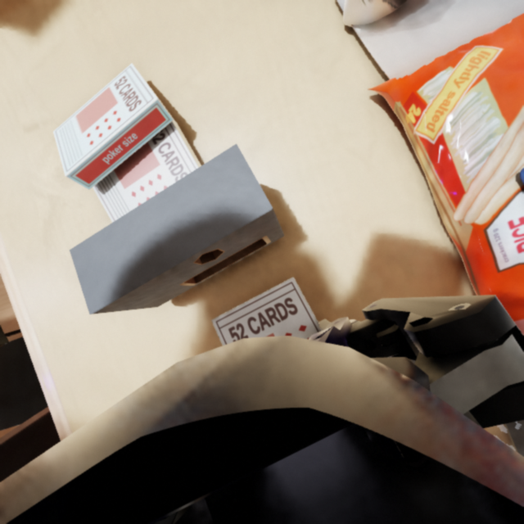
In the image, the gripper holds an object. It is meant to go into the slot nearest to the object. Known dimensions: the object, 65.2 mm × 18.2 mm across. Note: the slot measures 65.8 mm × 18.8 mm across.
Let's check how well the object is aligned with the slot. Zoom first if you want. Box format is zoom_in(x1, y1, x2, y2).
zoom_in(140, 210, 310, 380)
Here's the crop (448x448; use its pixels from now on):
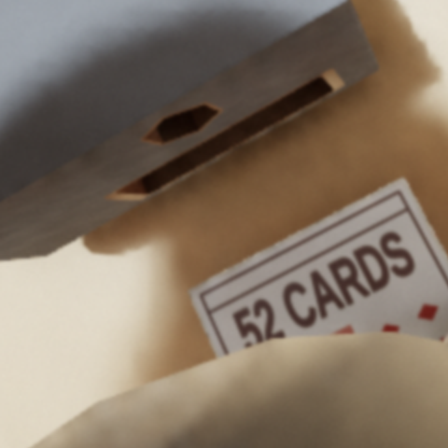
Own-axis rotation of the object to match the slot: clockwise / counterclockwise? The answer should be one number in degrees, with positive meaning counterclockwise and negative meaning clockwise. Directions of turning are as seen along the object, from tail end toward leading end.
5.9
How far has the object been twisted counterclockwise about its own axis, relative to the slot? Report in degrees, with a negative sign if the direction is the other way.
-5.9
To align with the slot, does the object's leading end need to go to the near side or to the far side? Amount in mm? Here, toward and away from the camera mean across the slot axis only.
Can't tell exactly from this view: somewhere between 9 mm to the near side and 0 mm. A closer look or another angle would help.
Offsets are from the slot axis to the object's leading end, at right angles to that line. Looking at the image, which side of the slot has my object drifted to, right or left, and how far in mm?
Right, 7 mm
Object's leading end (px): (299, 233)
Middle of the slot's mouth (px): (227, 140)
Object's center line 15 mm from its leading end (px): (323, 283)
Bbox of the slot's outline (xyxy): [114, 75, 334, 195]
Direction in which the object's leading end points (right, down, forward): [-0.45, -0.87, 0.19]
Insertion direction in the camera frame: [-0.45, -0.87, 0.21]
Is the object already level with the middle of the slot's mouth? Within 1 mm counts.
No
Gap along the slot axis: 33 mm
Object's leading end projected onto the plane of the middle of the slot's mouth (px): (249, 132)
